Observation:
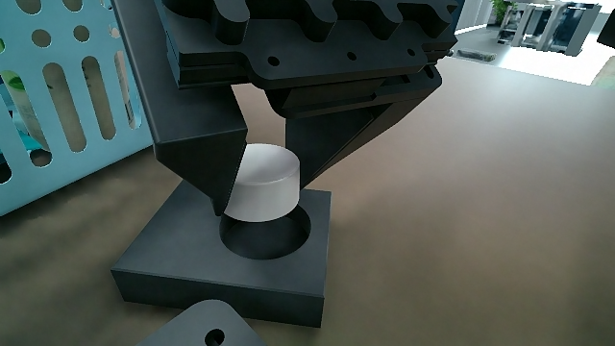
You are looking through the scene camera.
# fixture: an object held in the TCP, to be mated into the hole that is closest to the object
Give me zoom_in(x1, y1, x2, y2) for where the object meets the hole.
zoom_in(140, 130, 320, 310)
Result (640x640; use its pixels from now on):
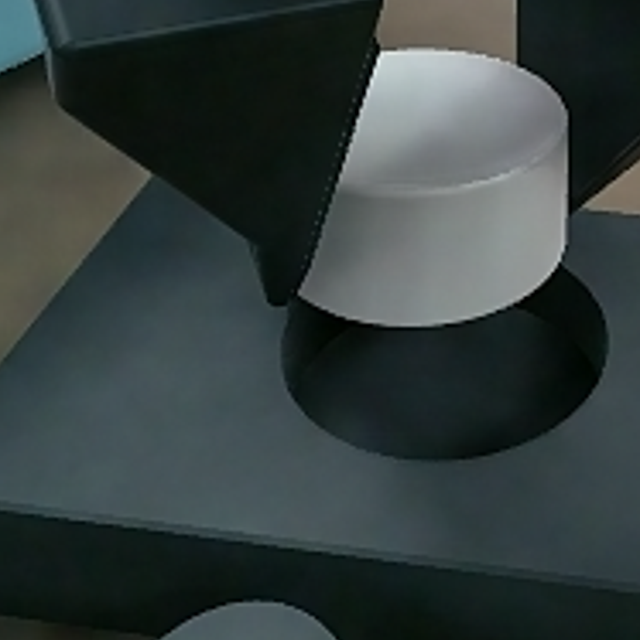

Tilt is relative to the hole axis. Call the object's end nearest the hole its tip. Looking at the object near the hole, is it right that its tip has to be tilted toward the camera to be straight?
No

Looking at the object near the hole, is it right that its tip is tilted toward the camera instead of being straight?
Yes

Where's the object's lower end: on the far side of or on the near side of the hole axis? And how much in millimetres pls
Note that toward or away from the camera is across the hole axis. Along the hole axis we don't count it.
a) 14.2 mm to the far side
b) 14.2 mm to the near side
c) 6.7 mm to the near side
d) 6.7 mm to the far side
a

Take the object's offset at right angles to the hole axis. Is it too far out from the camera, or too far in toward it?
Too far out from the camera, 14.2 mm.

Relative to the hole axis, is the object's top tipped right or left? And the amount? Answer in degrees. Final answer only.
0°

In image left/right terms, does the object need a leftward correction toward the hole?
No

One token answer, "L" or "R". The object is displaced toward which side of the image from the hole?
L
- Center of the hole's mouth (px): [447, 335]
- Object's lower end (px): [422, 236]
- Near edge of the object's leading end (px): [424, 327]
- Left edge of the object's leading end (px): [274, 243]
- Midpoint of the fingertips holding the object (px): [404, 222]
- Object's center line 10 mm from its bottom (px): [419, 174]
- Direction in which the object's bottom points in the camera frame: [-0.04, 0.86, 0.50]
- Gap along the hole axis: 5.3 mm
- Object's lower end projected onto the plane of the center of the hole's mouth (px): [423, 266]
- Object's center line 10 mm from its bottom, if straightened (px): [419, 176]
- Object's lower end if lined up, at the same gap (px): [446, 303]
